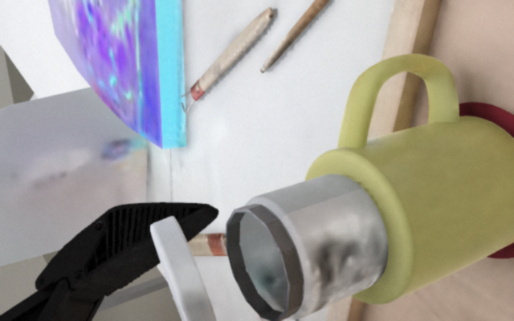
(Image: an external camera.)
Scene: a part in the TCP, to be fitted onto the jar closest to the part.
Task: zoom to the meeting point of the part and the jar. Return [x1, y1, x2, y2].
[150, 91, 380, 321]
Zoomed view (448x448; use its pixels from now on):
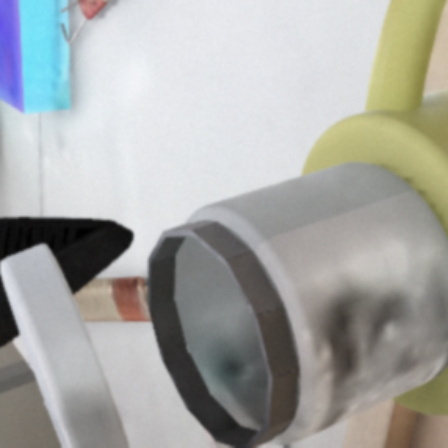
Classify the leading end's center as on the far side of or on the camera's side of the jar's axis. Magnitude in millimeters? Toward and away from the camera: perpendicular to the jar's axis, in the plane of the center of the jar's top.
4.6 mm to the far side
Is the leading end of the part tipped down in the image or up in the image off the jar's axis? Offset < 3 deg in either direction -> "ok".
ok
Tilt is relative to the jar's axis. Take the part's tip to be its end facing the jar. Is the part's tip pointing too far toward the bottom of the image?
No
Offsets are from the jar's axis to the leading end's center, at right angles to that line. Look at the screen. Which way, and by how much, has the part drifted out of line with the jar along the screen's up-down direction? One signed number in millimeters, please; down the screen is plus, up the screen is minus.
-2.7 mm
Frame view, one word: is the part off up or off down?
up
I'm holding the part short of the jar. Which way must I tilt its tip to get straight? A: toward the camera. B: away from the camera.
B
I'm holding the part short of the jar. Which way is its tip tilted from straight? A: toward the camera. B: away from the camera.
A
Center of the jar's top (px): x=204, y=339
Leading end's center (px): x=90, y=369
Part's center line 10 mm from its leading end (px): x=47, y=386
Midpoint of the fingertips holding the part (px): x=194, y=324
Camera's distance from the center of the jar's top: 25.3 cm
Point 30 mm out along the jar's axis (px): x=87, y=383
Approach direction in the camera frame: [0.84, -0.23, 0.50]
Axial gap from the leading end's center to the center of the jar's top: 26.6 mm
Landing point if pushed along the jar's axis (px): x=192, y=331
